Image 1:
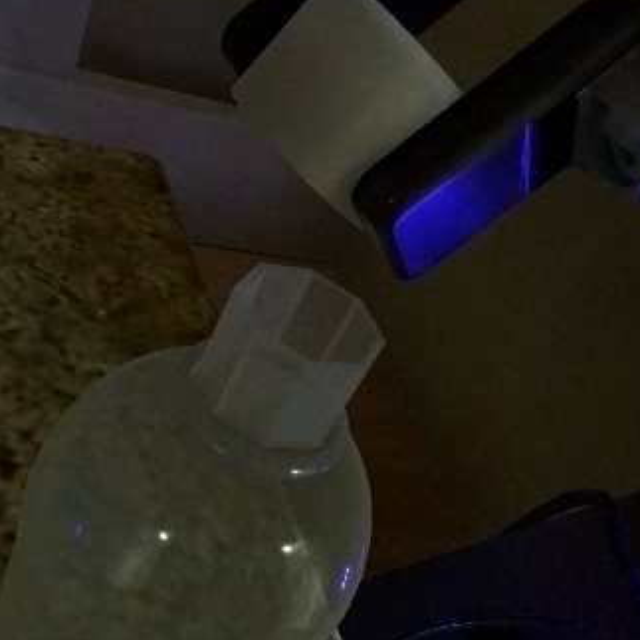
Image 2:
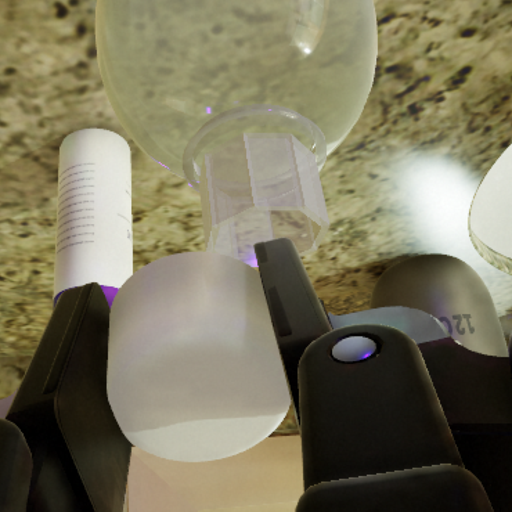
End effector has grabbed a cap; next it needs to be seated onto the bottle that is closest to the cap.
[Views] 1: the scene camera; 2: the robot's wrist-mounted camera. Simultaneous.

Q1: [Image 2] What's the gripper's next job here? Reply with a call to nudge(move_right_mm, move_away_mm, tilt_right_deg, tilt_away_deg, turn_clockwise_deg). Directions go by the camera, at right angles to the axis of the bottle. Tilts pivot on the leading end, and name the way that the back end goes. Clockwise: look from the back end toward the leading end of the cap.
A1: nudge(14.2, 1.2, -1, 24, 0)

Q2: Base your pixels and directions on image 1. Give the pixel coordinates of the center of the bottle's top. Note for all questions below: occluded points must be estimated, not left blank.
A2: (311, 315)

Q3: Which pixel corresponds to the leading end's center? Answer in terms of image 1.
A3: (307, 164)

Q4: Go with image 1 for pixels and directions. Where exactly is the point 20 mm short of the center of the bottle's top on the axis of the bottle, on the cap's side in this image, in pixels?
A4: (380, 191)

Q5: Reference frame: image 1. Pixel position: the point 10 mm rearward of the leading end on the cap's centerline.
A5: (361, 106)

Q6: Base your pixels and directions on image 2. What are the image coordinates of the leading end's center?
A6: (194, 318)

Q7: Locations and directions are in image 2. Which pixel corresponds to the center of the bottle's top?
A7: (267, 239)

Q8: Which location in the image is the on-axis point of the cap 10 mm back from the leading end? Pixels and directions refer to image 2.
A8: (198, 361)

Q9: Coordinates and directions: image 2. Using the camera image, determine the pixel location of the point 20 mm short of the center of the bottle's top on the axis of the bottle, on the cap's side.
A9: (284, 343)

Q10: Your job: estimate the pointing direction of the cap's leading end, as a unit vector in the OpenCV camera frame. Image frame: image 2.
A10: [-0.10, -0.56, 0.82]

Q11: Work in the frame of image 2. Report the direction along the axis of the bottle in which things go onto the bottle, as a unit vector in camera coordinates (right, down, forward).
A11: [-0.12, -0.85, 0.51]

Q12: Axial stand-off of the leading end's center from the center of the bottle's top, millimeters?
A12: 14 mm

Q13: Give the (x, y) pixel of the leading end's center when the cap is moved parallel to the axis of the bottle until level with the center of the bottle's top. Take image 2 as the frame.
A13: (188, 245)

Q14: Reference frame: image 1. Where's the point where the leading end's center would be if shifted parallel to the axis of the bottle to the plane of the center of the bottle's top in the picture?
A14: (267, 248)

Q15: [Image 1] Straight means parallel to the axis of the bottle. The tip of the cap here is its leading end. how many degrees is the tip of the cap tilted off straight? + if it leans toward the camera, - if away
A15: +18.0°

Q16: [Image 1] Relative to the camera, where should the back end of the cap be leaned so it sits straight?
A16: Toward the camera

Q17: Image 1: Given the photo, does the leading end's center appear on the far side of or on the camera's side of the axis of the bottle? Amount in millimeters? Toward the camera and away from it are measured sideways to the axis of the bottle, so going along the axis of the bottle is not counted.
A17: 10 mm to the far side

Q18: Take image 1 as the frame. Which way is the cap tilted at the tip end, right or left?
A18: Left
